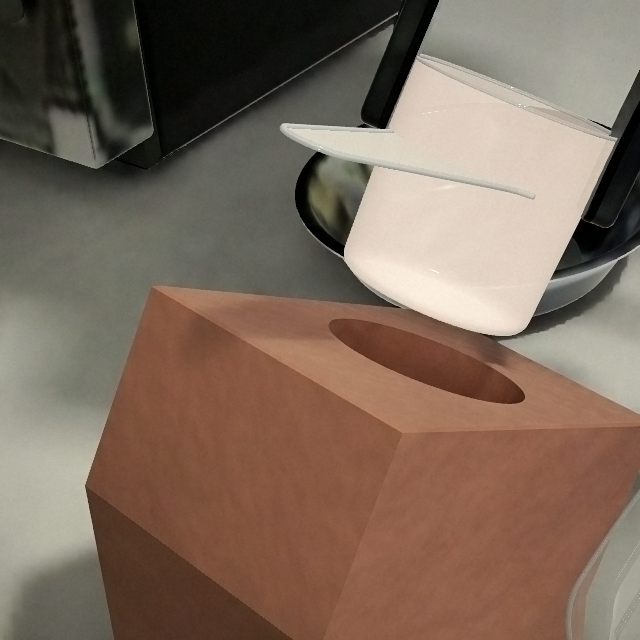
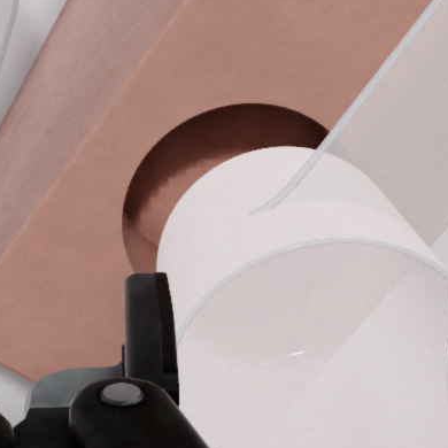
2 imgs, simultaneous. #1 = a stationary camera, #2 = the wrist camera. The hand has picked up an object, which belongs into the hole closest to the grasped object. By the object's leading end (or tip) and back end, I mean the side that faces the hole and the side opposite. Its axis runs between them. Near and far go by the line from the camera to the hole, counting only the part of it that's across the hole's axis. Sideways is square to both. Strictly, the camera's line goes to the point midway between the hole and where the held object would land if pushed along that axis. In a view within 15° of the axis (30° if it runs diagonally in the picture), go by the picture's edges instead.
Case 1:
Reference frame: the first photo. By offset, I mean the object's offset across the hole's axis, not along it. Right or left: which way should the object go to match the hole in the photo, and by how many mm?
Right, 4.0 mm
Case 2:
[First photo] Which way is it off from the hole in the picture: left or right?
Left
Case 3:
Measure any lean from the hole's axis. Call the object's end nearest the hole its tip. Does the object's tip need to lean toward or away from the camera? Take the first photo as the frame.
It needs to lean toward the camera.
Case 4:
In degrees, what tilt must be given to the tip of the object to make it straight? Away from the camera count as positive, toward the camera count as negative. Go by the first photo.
-2°
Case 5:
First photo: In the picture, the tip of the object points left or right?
left
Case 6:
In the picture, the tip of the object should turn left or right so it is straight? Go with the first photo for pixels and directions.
right
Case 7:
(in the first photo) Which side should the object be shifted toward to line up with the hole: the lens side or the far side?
the lens side
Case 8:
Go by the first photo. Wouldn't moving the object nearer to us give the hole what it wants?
Yes
